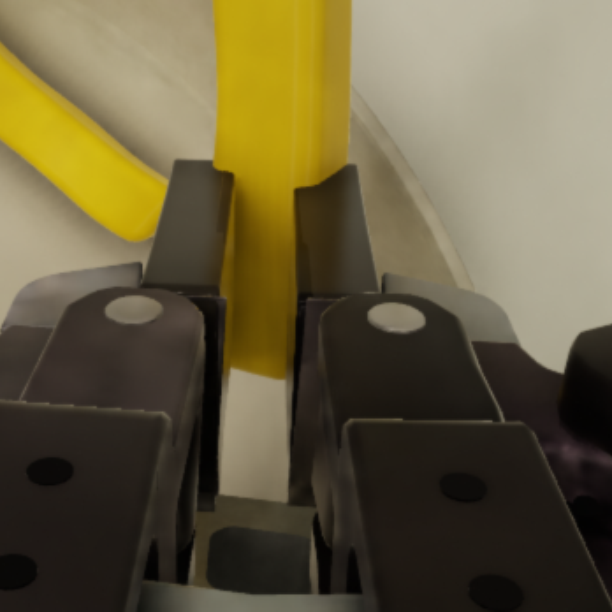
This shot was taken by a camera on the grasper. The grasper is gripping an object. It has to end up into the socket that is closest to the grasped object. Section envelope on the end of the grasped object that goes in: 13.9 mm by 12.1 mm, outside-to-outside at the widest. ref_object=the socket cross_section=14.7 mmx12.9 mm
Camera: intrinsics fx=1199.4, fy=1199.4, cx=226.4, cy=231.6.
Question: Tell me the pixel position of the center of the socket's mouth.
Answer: (263, 562)

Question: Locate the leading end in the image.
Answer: (268, 367)

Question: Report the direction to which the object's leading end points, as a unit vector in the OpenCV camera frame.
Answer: [-0.02, 0.95, 0.31]

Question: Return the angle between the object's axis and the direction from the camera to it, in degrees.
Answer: 66°

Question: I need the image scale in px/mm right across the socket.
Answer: 7.8

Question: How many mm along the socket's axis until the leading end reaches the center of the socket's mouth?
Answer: 29 mm

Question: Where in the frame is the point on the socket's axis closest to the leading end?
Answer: (298, 371)

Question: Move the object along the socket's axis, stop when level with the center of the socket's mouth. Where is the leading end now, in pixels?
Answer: (235, 558)

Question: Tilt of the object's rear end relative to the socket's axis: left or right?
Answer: Left

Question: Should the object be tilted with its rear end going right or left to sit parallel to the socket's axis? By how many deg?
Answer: Right, 7°

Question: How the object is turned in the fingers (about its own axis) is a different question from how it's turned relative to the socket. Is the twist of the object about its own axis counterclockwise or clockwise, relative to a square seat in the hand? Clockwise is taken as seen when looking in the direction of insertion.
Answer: Clockwise

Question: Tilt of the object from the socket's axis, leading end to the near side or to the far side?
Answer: Near side

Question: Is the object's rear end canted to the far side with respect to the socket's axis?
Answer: Yes

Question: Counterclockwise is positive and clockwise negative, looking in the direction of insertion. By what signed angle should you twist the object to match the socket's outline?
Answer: +26°
